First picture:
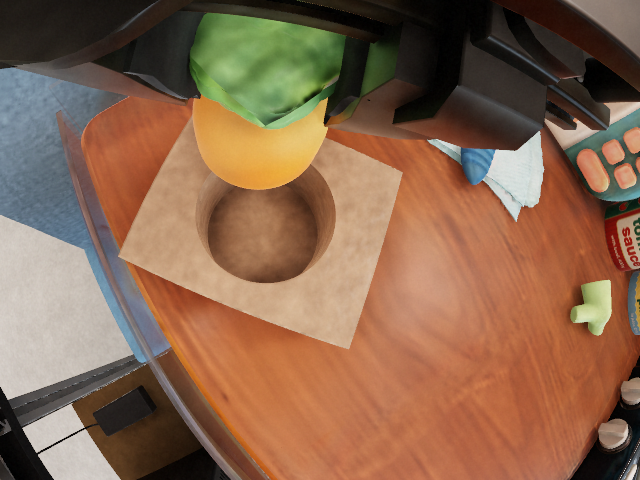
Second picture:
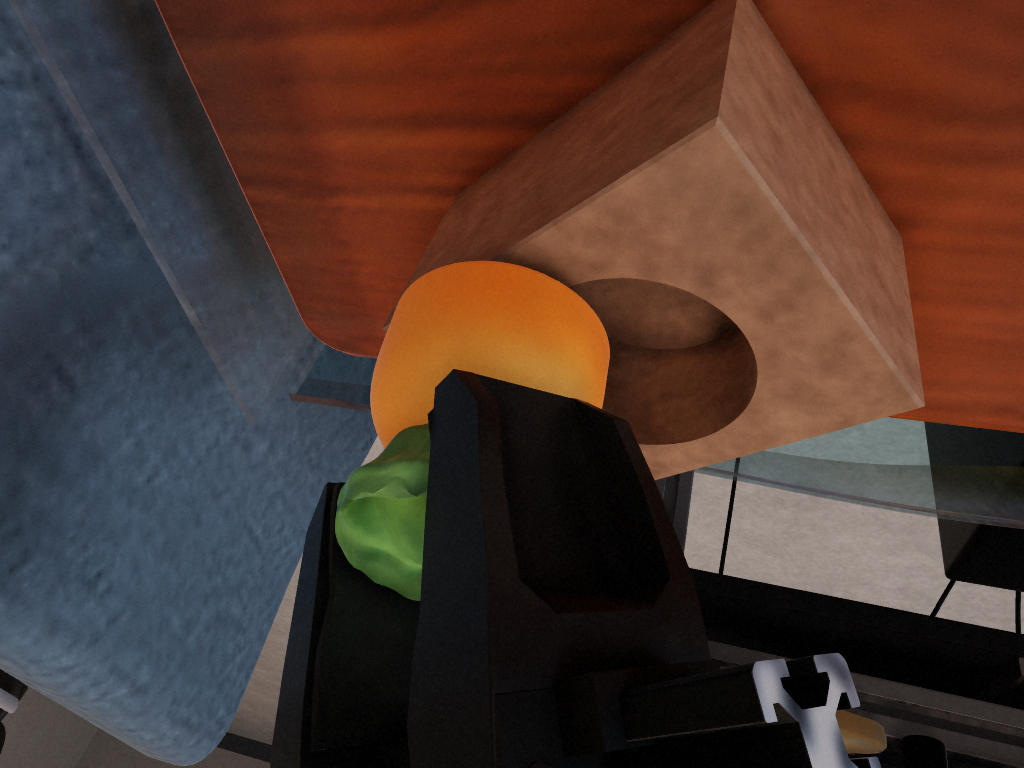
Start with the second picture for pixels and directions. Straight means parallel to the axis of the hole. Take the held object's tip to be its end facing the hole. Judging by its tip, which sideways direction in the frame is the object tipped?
Left
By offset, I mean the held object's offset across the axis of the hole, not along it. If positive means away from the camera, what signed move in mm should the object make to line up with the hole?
+3.4 mm
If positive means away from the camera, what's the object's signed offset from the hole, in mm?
-3.4 mm
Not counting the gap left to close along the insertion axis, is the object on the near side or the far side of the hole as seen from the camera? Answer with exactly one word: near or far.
near
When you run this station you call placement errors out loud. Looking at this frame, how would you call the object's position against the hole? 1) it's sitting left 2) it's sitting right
1
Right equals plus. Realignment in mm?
23.2 mm
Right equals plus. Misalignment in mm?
-23.2 mm
